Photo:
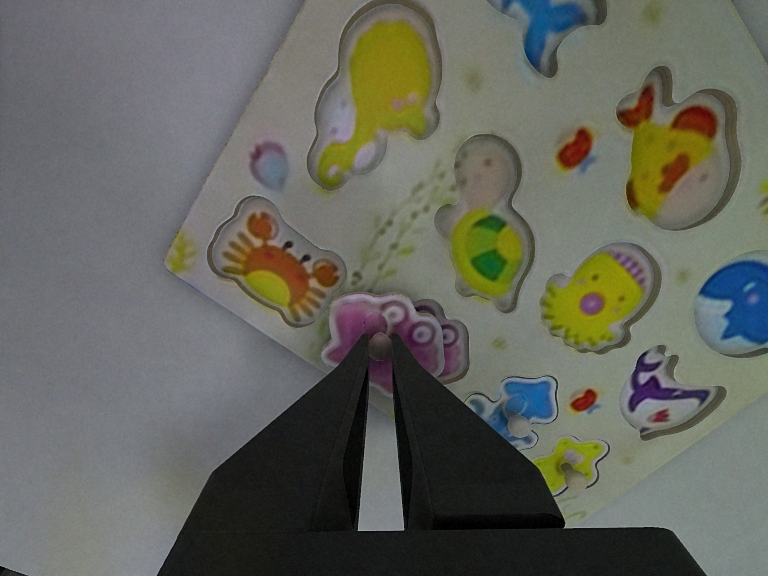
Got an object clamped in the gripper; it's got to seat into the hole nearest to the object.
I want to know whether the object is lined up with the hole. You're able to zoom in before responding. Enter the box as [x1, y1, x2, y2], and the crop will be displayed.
[220, 160, 550, 490]
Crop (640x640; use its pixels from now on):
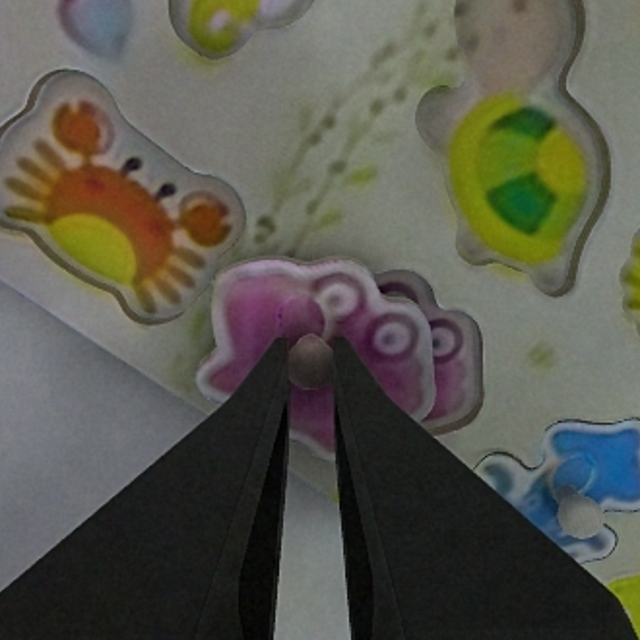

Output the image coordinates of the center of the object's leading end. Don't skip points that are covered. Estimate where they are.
(318, 352)

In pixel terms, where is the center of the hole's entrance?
(375, 362)

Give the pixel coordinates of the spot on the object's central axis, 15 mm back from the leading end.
(320, 385)

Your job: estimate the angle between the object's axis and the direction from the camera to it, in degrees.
29°

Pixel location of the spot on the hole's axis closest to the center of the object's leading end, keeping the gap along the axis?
(377, 369)

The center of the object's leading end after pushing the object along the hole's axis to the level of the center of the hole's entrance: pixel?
(318, 345)

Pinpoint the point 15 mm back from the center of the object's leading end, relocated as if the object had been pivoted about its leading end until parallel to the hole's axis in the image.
(320, 385)

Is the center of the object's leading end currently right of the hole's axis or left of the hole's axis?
Left

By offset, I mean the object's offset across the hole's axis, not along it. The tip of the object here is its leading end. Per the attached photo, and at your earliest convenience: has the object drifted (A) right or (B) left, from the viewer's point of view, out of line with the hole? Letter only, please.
B

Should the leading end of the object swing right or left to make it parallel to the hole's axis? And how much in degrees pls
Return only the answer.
0°

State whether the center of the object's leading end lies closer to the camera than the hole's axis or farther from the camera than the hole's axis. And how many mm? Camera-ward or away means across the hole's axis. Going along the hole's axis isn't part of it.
Closer, 7.8 mm

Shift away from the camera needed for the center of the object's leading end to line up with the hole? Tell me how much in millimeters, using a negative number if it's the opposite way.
7.8

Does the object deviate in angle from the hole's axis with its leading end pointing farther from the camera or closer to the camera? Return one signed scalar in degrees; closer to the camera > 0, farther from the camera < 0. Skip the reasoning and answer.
0
